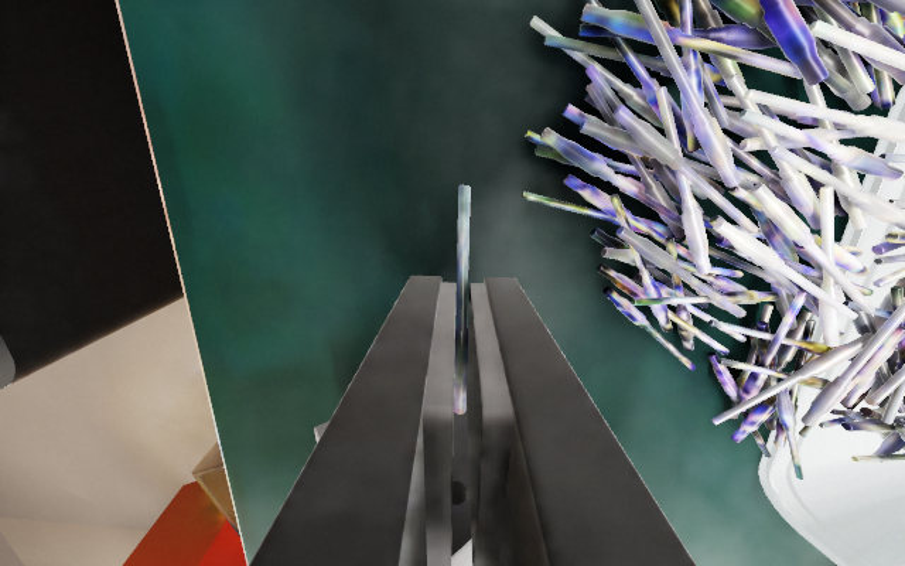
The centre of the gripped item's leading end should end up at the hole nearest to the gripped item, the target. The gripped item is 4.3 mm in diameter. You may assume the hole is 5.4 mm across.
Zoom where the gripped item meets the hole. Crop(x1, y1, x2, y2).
crop(380, 240, 700, 560)
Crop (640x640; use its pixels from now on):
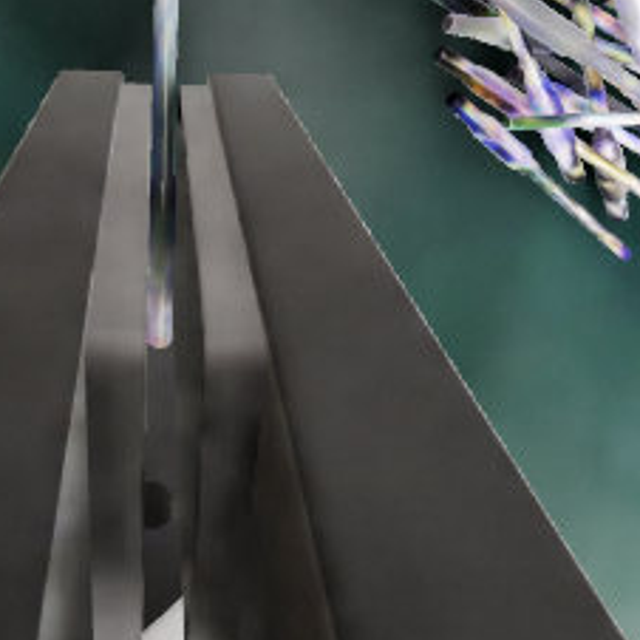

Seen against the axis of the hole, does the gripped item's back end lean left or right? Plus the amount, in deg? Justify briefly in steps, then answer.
Leading end at (159, 340)
30 mm back along its center line: (163, 102)
If it were straight, that would be at (169, 111)
The difference has a component of 5.8 px left
At about 9.79 px/mm, that's 5.8 / 9.79 = 0.6 mm
Its back end leans asin(0.6 / 30) = 1° that way, so its leading end points right
Answer: 1° left

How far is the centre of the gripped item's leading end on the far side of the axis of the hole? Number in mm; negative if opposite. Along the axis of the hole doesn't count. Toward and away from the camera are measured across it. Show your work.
Leading end at (159, 340), hole at (150, 504)
Gap along the axis ≈ 16.4 mm
Pushed straight in, it lands at (154, 437)
Its miss has a component of 66.7 px to the far side
Scale that way ≈ 7.82 px/mm
Offset = 66.7 / 7.82 = 8.5 mm
Answer: 8.5

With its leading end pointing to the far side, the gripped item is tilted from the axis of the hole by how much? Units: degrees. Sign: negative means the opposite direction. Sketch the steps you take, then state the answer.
Leading end at (159, 340)
30 mm back along its center line: (163, 102)
If it were straight, that would be at (169, 111)
The difference has a component of 9.0 px to the far side
At about 4.01 px/mm, that's 9.0 / 4.01 = 2.2 mm
Its back end leans asin(2.2 / 30) = 4° that way, so its leading end points to the near side
Answer: -4

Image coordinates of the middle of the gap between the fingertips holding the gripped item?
(162, 194)

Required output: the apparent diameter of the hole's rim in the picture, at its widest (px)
48

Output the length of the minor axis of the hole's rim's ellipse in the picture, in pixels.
46

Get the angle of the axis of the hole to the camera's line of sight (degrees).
33

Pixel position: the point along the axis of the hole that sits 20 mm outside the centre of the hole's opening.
(156, 376)

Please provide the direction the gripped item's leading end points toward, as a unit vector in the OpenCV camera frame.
[-0.01, 0.95, 0.31]

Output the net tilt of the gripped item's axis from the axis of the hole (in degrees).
4
